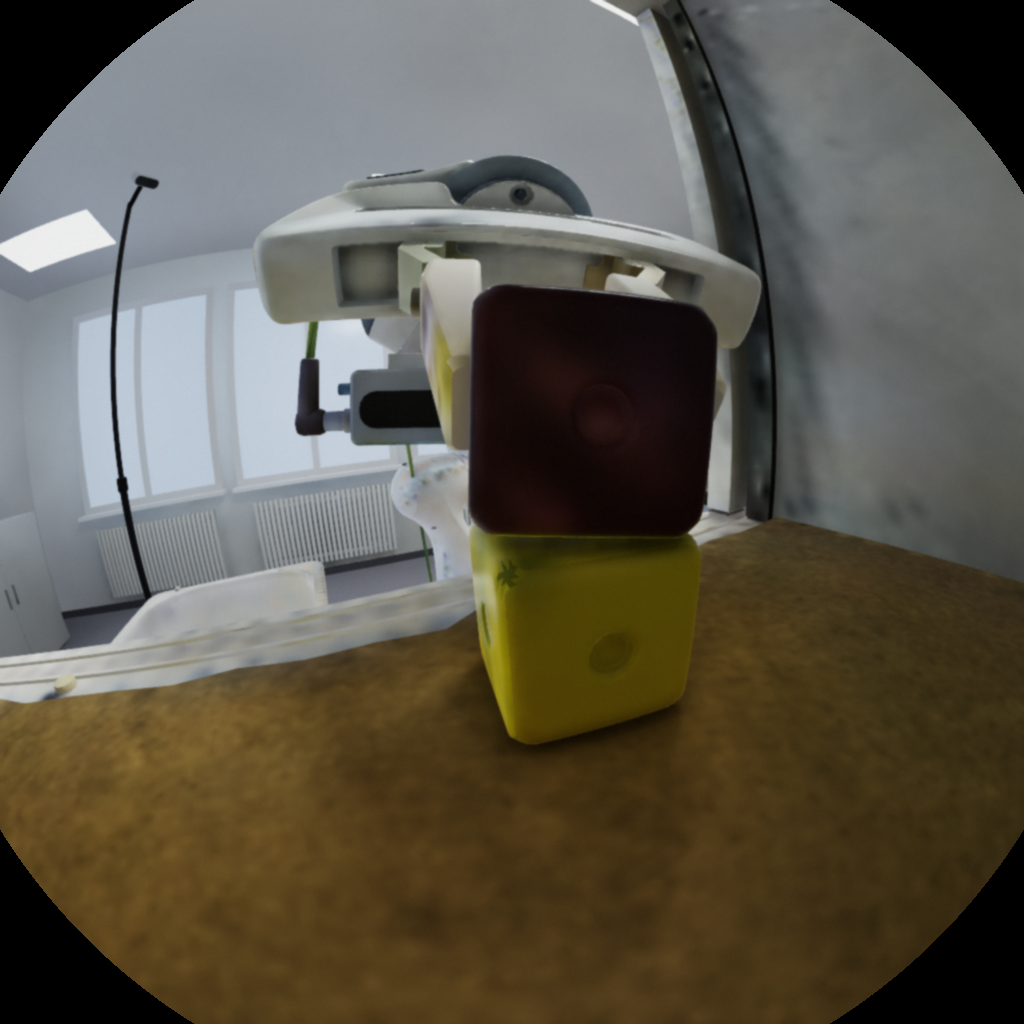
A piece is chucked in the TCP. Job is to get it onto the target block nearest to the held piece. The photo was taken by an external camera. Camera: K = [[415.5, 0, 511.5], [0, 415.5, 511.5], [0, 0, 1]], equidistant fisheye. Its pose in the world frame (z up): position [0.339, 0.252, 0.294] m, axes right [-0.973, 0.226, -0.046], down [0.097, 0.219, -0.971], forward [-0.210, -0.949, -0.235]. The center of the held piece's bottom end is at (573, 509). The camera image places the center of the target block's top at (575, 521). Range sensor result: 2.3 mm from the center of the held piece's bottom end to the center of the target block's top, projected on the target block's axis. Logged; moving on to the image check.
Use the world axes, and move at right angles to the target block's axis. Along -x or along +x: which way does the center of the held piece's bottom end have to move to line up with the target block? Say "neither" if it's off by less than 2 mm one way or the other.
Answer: neither

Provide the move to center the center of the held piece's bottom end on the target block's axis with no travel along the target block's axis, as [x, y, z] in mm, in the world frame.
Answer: [-0.3, -0.1, 0.0]

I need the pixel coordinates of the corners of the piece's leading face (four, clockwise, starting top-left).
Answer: (482, 486), (634, 491), (700, 543), (470, 540)

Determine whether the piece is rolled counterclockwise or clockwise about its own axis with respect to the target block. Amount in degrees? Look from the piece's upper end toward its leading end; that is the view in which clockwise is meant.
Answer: 12° clockwise

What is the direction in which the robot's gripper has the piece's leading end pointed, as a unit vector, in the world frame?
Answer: [0.06, -0.06, -1.00]

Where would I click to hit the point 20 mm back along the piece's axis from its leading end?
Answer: (579, 398)

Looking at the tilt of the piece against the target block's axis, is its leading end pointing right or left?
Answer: left

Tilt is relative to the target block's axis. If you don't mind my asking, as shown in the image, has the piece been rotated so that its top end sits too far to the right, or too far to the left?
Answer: Its top end sits 5° too far to the right.

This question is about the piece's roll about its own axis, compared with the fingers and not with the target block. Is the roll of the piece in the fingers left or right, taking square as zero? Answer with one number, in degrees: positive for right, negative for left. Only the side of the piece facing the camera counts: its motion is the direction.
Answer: -5

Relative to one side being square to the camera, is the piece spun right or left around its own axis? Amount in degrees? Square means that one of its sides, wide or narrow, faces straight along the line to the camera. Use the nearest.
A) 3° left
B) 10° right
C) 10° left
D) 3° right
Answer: B

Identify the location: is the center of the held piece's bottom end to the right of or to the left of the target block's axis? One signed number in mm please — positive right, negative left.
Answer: -0.3

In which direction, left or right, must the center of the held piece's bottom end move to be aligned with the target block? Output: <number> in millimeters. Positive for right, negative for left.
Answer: +0.3

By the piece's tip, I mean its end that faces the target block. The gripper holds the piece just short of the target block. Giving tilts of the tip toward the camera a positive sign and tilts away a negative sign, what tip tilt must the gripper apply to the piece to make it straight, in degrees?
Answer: +2°

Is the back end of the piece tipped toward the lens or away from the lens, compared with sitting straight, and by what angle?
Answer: Toward the lens, 2°

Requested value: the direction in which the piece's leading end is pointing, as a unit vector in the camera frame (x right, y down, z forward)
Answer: [-0.03, 0.96, 0.27]
